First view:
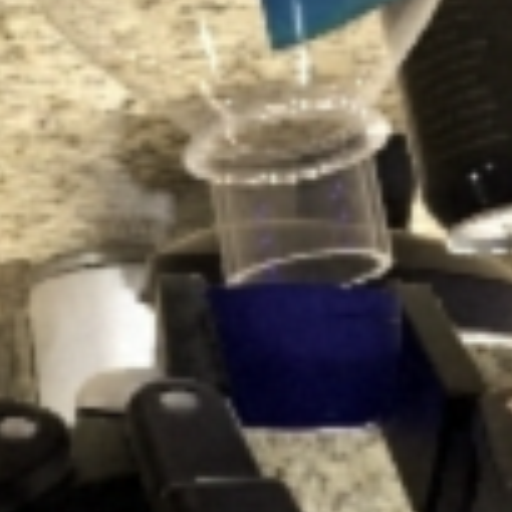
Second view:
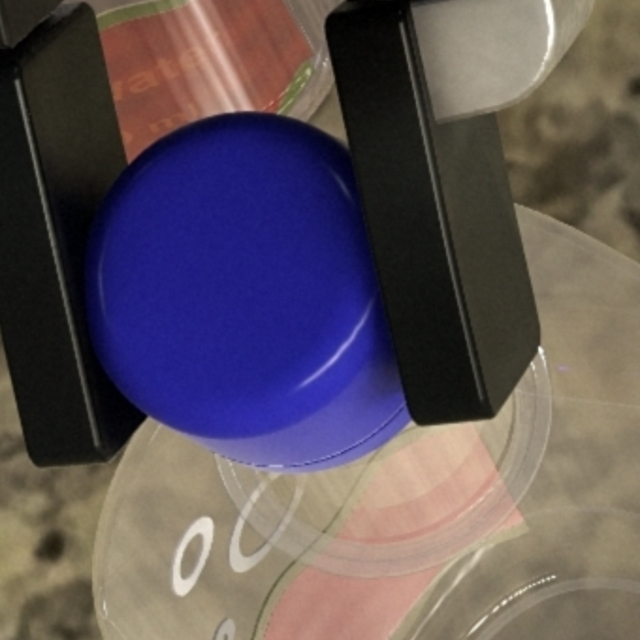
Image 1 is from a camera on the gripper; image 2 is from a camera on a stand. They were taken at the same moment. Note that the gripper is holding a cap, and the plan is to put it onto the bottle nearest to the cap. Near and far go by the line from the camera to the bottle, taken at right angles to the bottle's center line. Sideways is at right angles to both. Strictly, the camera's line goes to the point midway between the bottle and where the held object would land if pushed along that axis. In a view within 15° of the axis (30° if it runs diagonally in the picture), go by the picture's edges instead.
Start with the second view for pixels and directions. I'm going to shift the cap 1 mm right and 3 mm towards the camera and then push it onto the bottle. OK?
No. Tilt the cap's tail end 12° right and 4° away from the camera, pivoting on its leading end. Then make that move, and push it straight on.

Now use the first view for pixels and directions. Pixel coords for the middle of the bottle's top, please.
(309, 274)

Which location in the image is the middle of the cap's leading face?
(299, 293)

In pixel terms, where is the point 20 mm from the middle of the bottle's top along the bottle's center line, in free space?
(330, 405)

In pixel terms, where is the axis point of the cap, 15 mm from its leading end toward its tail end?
(297, 395)

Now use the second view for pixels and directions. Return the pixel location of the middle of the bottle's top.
(336, 336)

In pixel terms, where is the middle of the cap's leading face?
(302, 308)

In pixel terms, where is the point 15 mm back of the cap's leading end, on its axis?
(243, 278)

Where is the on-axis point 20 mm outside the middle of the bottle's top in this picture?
(290, 257)

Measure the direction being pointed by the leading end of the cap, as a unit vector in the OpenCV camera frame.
[0.42, 0.16, 0.89]

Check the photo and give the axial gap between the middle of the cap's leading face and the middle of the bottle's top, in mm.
3 mm

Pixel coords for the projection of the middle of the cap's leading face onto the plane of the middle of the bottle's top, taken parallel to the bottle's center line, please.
(309, 320)

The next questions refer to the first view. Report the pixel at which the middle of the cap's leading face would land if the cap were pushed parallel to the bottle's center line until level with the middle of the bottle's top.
(295, 273)

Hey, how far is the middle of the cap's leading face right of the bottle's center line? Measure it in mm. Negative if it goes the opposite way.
-2

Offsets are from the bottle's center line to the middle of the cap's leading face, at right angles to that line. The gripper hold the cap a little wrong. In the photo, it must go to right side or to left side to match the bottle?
Right side
